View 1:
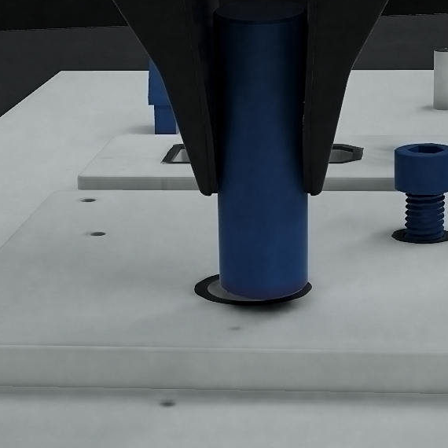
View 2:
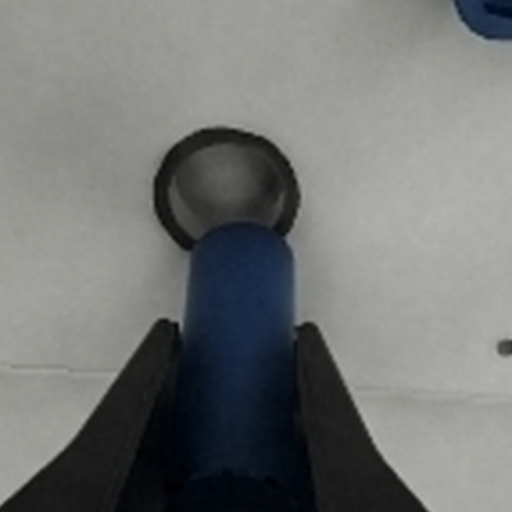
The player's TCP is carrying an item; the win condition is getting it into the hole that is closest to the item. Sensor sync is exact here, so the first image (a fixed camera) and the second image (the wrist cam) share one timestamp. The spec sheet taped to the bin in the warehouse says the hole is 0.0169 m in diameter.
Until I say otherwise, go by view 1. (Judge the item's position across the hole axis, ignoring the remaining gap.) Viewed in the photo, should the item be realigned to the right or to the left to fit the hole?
Left

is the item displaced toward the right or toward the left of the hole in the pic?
toward the right

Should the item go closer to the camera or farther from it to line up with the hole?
Farther

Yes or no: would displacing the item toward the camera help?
No

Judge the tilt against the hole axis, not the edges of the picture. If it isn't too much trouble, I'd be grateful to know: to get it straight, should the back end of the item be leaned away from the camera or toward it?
Away
